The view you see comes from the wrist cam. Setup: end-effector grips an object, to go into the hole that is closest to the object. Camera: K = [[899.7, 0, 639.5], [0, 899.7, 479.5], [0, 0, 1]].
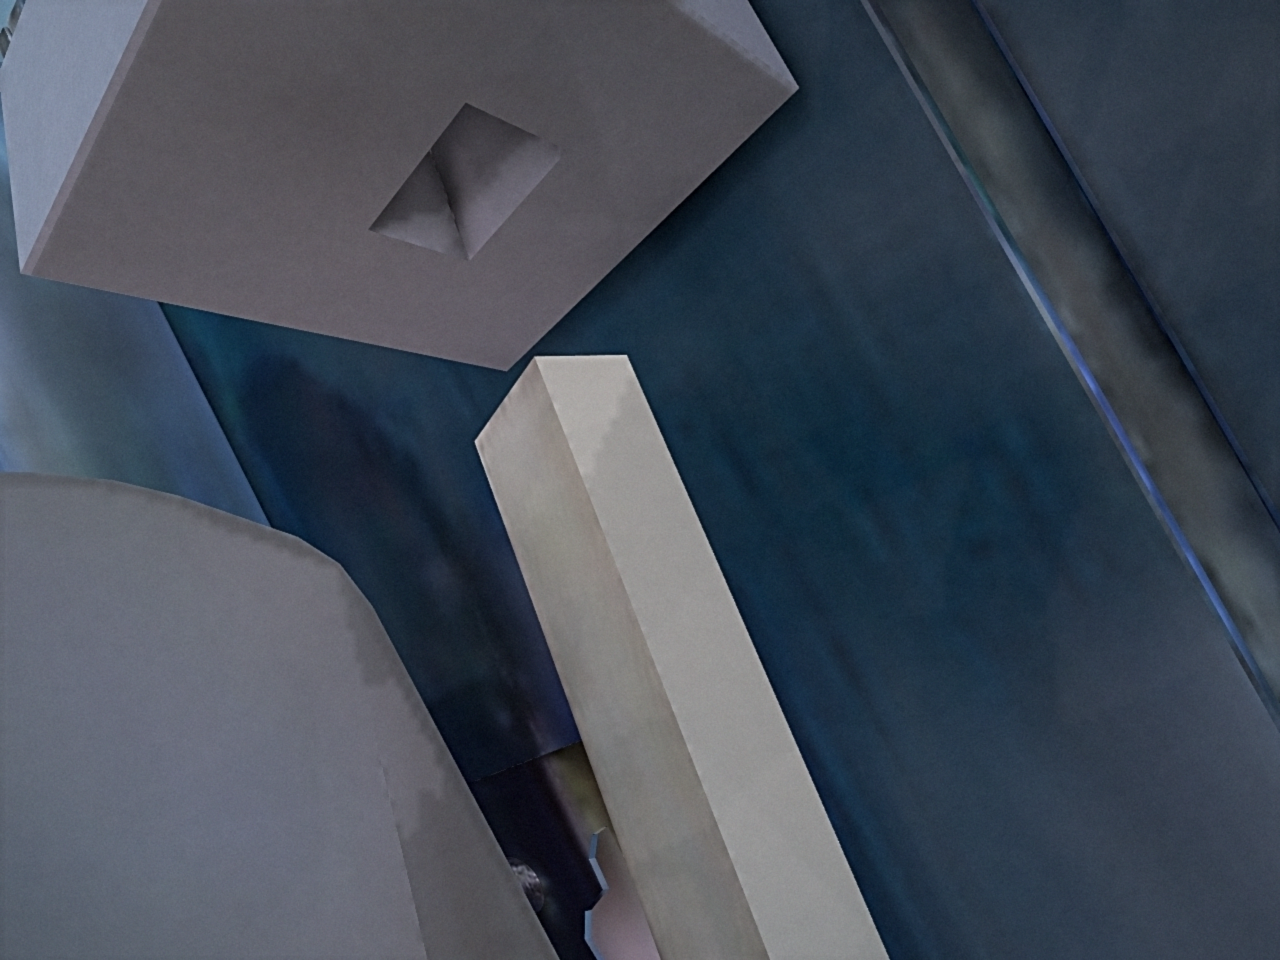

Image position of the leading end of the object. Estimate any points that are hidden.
(548, 397)

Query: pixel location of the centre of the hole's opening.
(467, 190)

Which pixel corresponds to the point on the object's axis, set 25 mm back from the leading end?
(611, 558)

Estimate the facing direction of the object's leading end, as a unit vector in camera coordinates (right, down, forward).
[-0.36, -0.86, 0.35]

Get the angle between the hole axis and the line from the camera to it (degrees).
48

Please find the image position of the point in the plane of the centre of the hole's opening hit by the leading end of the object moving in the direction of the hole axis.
(482, 219)

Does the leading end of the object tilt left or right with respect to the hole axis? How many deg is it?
1° left

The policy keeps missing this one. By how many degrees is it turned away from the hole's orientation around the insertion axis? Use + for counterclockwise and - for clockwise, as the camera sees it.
15°

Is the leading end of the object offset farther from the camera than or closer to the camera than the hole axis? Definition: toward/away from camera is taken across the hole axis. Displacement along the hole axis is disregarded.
Farther

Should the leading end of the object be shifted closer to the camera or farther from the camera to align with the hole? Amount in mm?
7.0 mm closer

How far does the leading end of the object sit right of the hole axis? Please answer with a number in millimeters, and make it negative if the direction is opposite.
0.6

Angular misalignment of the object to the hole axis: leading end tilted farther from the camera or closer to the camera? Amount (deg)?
1° closer

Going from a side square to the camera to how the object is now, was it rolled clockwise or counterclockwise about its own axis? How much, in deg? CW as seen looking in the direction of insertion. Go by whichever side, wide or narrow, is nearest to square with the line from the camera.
35° clockwise
